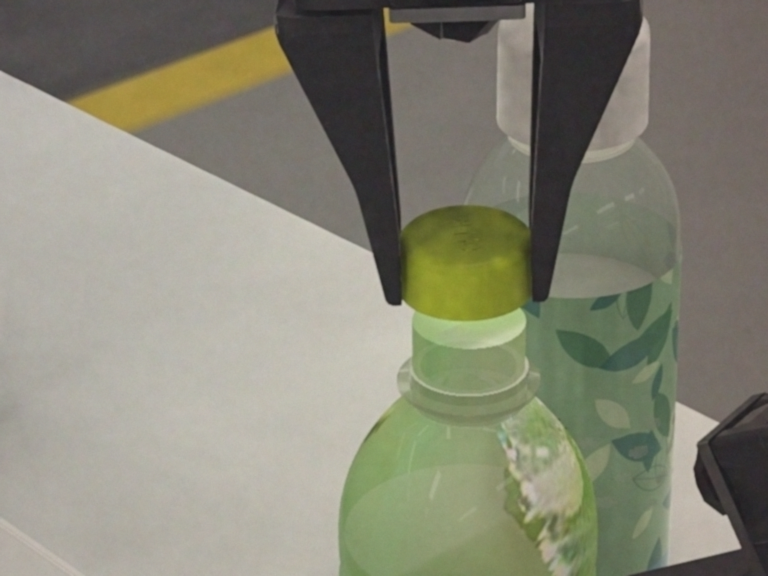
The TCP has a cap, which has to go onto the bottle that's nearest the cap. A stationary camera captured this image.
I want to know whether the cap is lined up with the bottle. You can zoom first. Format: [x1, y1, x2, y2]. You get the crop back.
[370, 210, 570, 410]
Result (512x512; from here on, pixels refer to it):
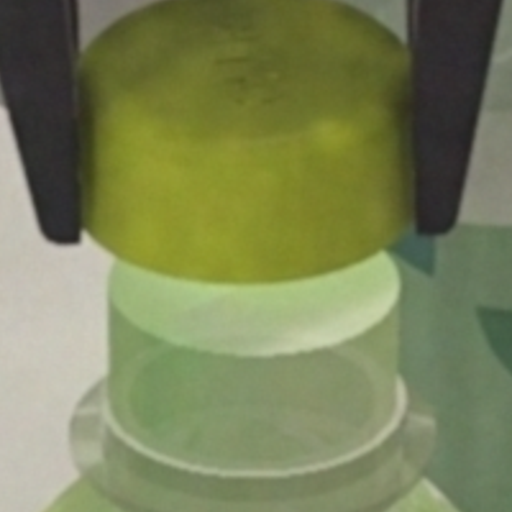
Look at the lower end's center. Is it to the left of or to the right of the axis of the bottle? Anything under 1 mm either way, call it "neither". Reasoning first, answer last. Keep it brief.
Lower end at (246, 198), bottle at (253, 281)
Gap along the axis ≈ 7.2 mm
Pushed straight on, it lands at (246, 269)
Its miss has a component of 6.1 px left
Scale that way ≈ 11.38 px/mm
Offset = 6.1 / 11.38 = 0.5 mm
=> neither
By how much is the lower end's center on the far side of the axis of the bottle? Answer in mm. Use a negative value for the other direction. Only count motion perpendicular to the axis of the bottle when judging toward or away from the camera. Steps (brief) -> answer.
Lower end at (246, 198), bottle at (253, 281)
Gap along the axis ≈ 7.2 mm
Pushed straight on, it lands at (246, 269)
Its miss has a component of 11.3 px to the far side
Scale that way ≈ 5.65 px/mm
Offset = 11.3 / 5.65 = 2.0 mm
=> 2.0
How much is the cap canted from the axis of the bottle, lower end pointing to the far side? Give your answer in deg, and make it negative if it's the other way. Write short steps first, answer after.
Lower end at (246, 198)
10 mm back along its center line: (245, 98)
If it were straight, that would be at (246, 97)
The difference has a component of 0.3 px to the near side
At about 5.47 px/mm, that's 0.3 / 5.47 = 0.1 mm
Its back end leans asin(0.1 / 10) = 1° that way, so its lower end points to the far side
=> 1
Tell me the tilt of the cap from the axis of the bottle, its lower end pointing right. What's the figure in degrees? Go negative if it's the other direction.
1
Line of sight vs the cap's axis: 61°
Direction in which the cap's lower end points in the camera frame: [0.03, 0.87, 0.49]
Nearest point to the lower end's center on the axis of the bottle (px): (252, 209)
